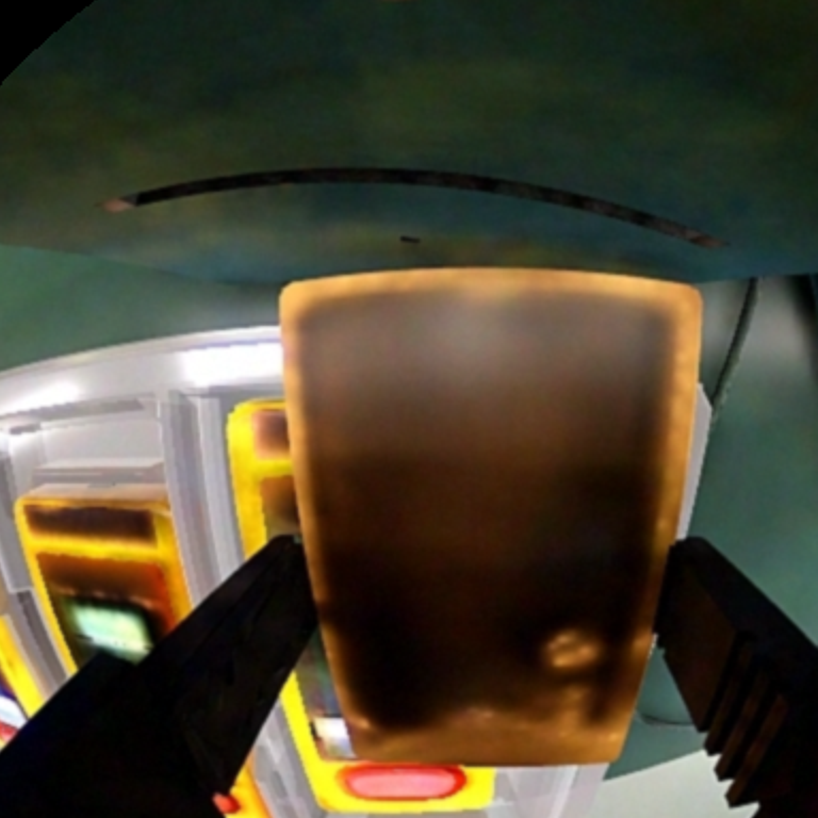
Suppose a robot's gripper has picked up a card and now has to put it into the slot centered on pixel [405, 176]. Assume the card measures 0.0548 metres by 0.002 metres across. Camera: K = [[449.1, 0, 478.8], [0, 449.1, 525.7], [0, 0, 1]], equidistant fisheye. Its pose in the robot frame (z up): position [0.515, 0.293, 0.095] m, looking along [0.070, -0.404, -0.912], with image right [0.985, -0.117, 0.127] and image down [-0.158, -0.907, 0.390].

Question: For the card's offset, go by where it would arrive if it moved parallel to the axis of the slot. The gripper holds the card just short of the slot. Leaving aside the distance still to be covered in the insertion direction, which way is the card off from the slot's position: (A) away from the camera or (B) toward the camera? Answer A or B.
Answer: A
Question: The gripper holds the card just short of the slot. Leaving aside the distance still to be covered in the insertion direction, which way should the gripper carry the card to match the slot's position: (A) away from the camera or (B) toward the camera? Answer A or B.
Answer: B
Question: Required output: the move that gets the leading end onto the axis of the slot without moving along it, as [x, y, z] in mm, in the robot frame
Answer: [-10.3, 2.4, 16.7]
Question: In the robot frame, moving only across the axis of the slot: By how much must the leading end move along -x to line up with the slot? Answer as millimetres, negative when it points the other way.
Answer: +10.3
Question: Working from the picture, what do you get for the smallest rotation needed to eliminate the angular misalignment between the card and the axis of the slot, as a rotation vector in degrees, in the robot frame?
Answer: [0, 0, -6]
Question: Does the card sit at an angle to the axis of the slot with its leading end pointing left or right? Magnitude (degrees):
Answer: 6° left
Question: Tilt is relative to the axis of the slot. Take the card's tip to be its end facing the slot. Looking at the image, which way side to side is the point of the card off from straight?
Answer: Left
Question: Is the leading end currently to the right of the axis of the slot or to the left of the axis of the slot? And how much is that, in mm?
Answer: 9.7 mm right
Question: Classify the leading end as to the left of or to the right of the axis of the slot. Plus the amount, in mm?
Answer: 9.7 mm right
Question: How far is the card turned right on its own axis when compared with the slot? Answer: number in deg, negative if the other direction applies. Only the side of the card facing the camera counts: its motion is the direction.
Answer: -9
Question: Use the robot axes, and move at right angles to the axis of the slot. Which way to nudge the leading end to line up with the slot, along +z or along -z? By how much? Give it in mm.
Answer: 16.7 mm +z
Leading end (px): [490, 268]
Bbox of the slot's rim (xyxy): [117, 198, 705, 240]
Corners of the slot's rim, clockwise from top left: [117, 198], [705, 234], [686, 240], [135, 206]
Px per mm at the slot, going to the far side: 4.0
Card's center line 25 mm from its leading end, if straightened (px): [470, 460]
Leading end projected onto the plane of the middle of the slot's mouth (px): [495, 232]
